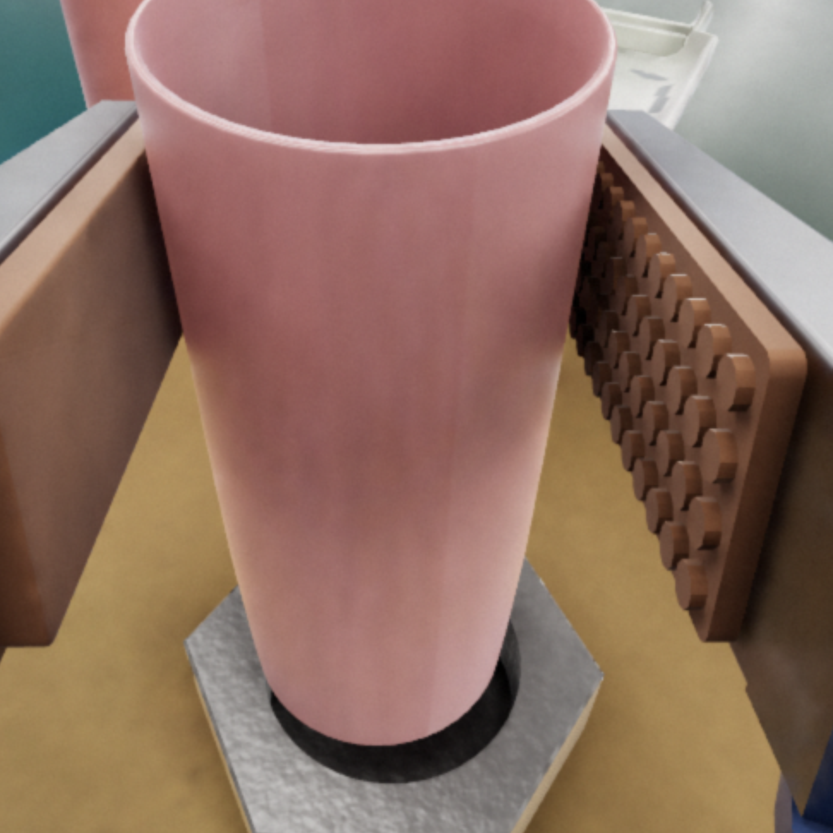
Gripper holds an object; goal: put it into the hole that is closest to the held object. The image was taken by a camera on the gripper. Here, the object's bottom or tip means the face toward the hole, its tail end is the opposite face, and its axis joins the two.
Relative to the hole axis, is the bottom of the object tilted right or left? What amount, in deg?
right, 1°
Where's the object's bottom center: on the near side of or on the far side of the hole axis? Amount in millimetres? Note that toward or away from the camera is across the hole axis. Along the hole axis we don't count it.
far side, 3.5 mm
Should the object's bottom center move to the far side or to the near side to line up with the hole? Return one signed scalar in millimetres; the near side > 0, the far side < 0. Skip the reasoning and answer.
+3.5
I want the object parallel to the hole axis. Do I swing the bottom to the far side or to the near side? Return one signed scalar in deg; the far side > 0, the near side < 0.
+1
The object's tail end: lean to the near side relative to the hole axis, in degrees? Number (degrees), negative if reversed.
-1
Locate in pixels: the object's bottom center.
(379, 633)
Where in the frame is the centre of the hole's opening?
(392, 656)
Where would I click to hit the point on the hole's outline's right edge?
(520, 657)
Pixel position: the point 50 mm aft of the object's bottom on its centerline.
(377, 397)
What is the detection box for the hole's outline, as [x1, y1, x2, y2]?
[264, 549, 520, 783]
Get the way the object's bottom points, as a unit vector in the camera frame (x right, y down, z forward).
[-0.03, 0.68, 0.73]
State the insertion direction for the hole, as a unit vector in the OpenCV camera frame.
[-0.04, 0.67, 0.74]
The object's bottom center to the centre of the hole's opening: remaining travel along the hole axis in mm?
0.4 mm
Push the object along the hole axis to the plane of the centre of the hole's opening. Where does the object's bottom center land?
(379, 634)
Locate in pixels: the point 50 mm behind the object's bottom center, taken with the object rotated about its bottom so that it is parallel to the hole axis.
(381, 403)
